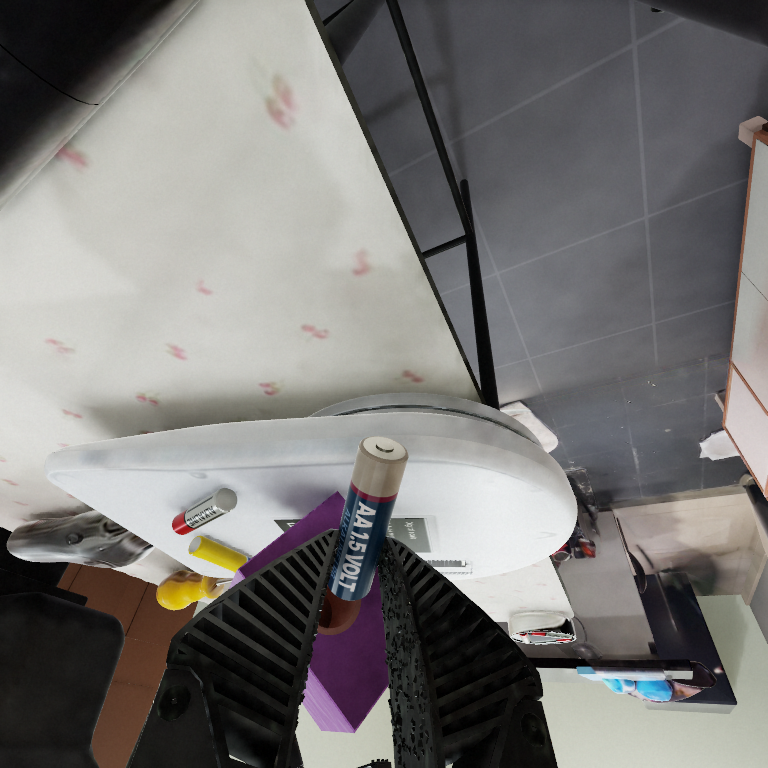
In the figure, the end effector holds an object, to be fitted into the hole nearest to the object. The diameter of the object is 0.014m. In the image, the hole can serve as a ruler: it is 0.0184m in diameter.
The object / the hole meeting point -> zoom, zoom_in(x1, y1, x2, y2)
zoom_in(220, 370, 530, 680)
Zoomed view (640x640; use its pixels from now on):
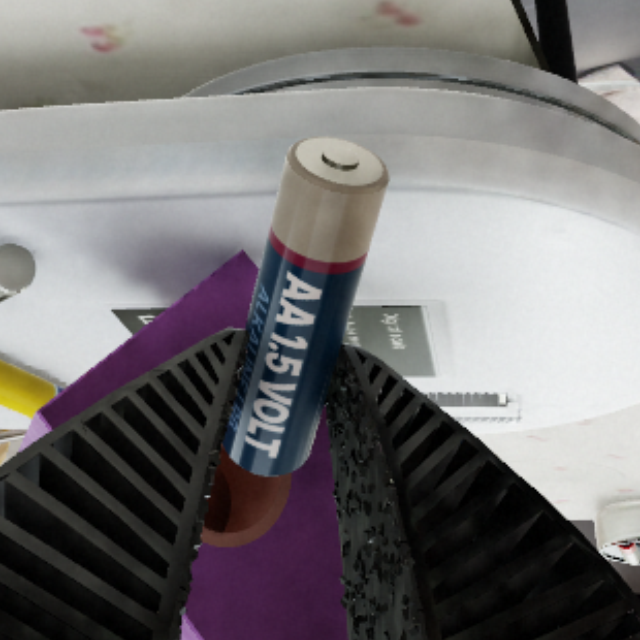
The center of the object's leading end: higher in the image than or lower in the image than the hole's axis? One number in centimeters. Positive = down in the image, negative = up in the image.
-0.02
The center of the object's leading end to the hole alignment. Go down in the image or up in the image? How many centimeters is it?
0.02 cm down
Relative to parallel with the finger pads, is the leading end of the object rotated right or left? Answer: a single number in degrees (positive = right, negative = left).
-1
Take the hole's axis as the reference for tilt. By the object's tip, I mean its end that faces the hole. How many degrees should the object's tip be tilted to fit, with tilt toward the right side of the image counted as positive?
-6°
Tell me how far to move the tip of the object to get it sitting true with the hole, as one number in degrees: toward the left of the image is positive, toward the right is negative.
6°
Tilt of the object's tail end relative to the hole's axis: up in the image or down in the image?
up
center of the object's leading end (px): (265, 440)
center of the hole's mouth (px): (229, 470)
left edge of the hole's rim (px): (175, 465)
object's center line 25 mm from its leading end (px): (300, 308)
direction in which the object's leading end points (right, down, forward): [-0.23, 0.92, 0.33]
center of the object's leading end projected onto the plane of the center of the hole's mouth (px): (228, 468)
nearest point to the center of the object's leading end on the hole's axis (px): (266, 441)
